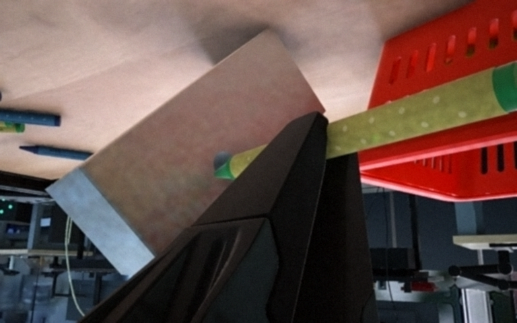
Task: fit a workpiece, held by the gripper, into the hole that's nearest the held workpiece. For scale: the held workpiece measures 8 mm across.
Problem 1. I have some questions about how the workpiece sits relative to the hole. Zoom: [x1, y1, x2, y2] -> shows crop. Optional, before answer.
[150, 120, 260, 230]
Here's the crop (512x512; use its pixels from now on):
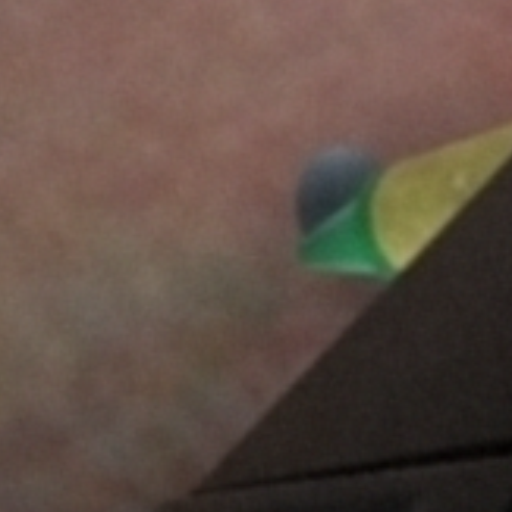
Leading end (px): (308, 253)
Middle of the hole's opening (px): (350, 209)
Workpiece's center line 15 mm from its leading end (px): (431, 217)
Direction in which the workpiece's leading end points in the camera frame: [-0.61, 0.18, 0.77]
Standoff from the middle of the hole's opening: 0.004 m
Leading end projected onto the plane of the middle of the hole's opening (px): (281, 261)
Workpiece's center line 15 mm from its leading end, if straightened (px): (429, 215)
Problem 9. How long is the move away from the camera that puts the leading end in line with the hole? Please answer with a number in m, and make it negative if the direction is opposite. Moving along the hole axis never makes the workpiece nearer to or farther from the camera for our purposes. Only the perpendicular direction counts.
0.007
